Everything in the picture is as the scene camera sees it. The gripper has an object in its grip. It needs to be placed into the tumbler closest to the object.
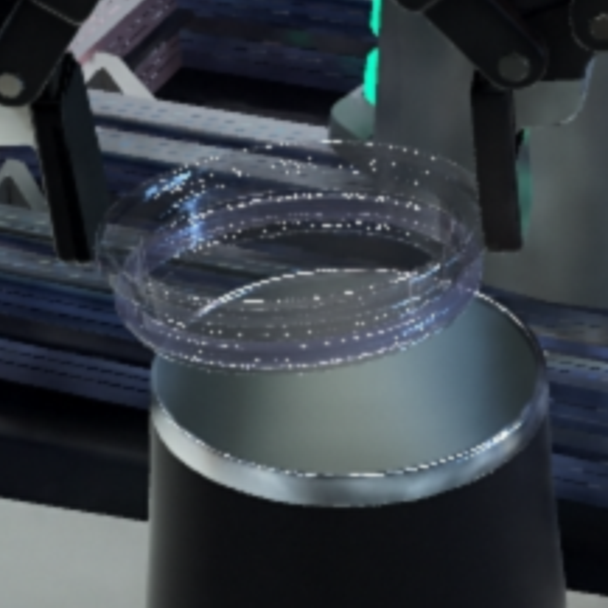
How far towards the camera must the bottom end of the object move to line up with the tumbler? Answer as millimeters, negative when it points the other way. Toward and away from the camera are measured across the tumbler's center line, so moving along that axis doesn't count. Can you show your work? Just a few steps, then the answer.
Leading end at [299, 297], tumbler at [347, 366]
Gap along the axis ≈ 13.6 mm
Pushed straight in, it lands at [301, 355]
Its miss has a component of 13.0 px away from the camera
Scale that way ≈ 2.68 px/mm
Offset = 13.0 / 2.68 = 4.9 mm
Final answer: 4.9
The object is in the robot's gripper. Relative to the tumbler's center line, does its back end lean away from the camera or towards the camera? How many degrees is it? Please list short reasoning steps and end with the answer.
Leading end at [299, 297]
10 mm back along its center line: [295, 251]
If it were straight, that would be at [298, 253]
The difference has a component of 2.5 px away from the camera
At about 2.57 px/mm, that's 2.5 / 2.57 = 1.0 mm
Its back end leans asin(1.0 / 10) = 6° that way, so its leading end points towards the camera
Final answer: Away, 6°
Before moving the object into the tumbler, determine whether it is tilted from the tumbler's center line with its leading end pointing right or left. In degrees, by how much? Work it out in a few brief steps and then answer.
Leading end at [299, 297]
10 mm back along its center line: [295, 251]
If it were straight, that would be at [298, 253]
The difference has a component of 2.7 px left
At about 5.11 px/mm, that's 2.7 / 5.11 = 0.5 mm
Its back end leans asin(0.5 / 10) = 3° that way, so its leading end points right
Final answer: Right, 3°
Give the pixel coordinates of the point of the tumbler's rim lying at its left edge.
[158, 373]
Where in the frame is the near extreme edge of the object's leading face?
[300, 376]
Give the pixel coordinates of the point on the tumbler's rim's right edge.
[537, 360]
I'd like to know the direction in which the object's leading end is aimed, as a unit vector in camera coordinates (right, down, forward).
[0.11, 0.89, 0.45]
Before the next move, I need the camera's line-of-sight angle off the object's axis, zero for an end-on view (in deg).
65°
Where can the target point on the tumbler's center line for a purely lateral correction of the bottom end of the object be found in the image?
[345, 308]
